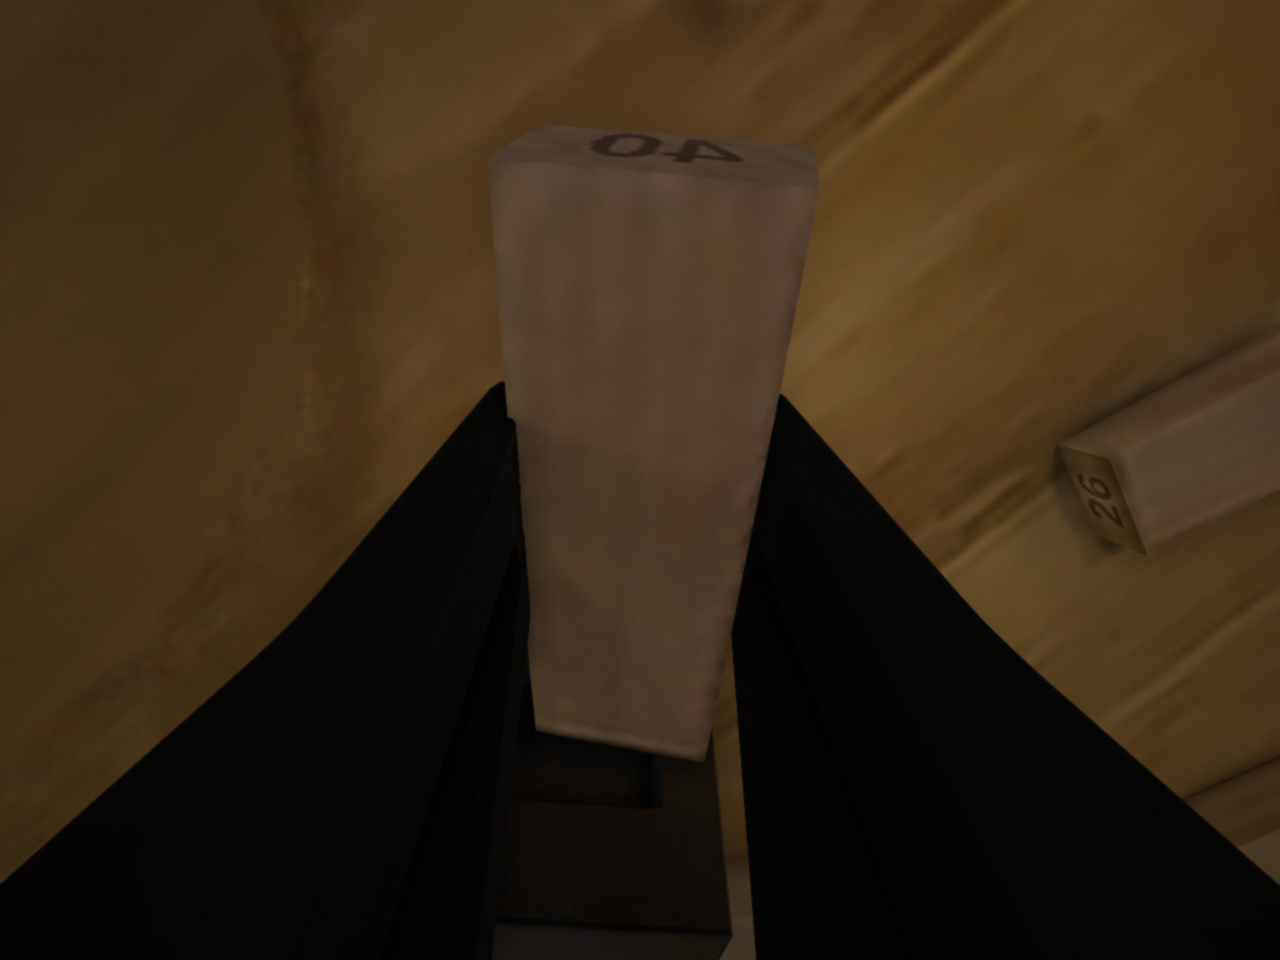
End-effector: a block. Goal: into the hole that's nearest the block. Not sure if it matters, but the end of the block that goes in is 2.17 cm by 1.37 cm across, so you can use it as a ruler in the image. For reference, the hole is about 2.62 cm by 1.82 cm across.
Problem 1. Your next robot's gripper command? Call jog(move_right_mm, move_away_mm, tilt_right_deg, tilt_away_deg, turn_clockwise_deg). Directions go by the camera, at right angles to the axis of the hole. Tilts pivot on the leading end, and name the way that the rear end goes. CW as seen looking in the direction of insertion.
jog(-6.5, 1.4, 5, 1, -10)
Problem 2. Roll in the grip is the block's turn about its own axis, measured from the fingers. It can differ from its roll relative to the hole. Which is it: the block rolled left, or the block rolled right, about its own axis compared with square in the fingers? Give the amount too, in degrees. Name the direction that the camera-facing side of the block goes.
Left, 11 degrees
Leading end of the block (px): [628, 701]
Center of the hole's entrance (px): [574, 741]
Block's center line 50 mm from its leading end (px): [650, 356]
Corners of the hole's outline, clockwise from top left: [494, 680], [661, 694], [664, 810], [470, 796]
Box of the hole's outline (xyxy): [470, 680, 664, 810]
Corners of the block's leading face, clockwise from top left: [563, 647], [714, 673], [705, 764], [534, 732]
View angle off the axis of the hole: 31 degrees
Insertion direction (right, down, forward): [-0.14, 0.79, 0.60]
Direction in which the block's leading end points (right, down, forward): [-0.05, 0.79, 0.61]
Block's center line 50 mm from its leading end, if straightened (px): [702, 360]
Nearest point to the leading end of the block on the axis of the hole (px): [582, 683]
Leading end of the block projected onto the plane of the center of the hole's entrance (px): [616, 758]
